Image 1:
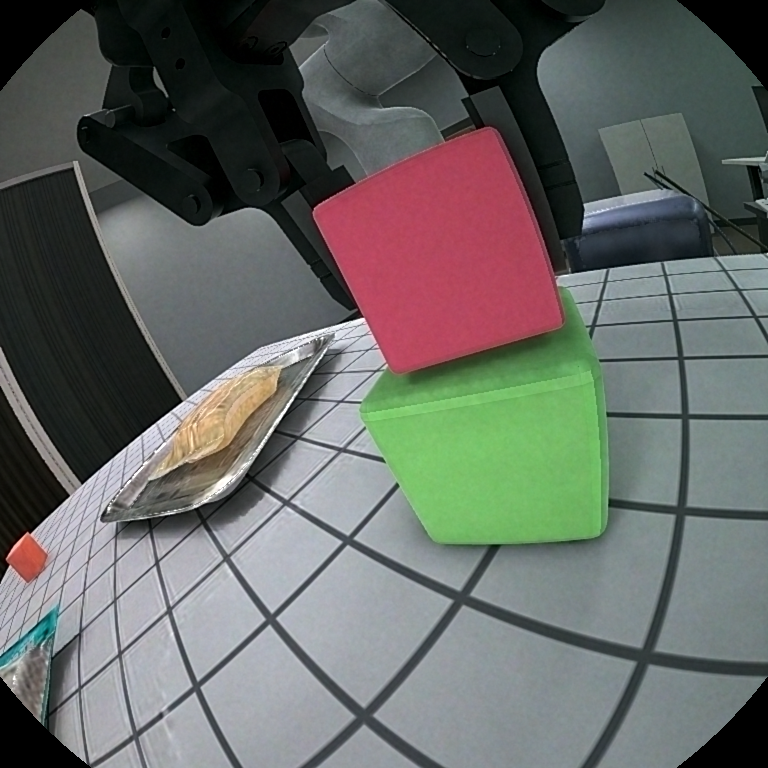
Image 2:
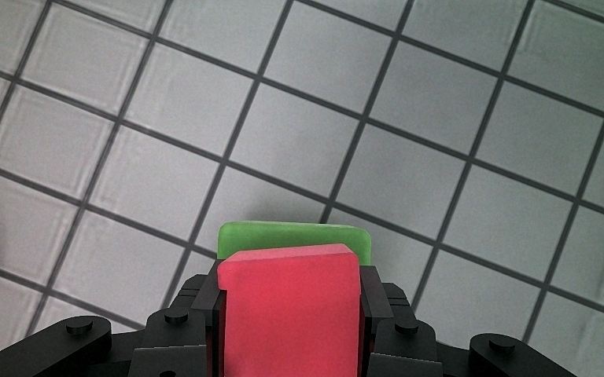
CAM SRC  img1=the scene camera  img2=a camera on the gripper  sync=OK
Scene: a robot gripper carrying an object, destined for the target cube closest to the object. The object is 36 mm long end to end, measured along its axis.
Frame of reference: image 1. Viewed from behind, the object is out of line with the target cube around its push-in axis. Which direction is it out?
Counterclockwise
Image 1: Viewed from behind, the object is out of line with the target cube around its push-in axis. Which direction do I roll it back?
Clockwise
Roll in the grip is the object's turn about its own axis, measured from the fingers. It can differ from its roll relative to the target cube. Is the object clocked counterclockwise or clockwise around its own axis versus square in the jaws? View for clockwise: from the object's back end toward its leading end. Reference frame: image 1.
counterclockwise
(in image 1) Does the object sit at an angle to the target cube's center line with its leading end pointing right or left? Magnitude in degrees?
0°
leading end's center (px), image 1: [477, 321]
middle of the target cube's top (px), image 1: [477, 332]
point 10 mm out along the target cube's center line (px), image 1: [462, 293]
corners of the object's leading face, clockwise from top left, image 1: [421, 318], [537, 280], [569, 328], [391, 379]
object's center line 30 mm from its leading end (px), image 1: [426, 197]
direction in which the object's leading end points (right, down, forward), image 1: [0.42, 0.82, 0.38]
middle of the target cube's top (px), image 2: [291, 301]
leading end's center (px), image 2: [294, 304]
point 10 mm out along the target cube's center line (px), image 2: [290, 307]
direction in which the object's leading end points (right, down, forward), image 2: [0.00, 0.03, 1.00]
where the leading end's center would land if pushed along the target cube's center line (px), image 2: [294, 302]
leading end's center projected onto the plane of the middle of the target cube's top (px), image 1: [481, 332]
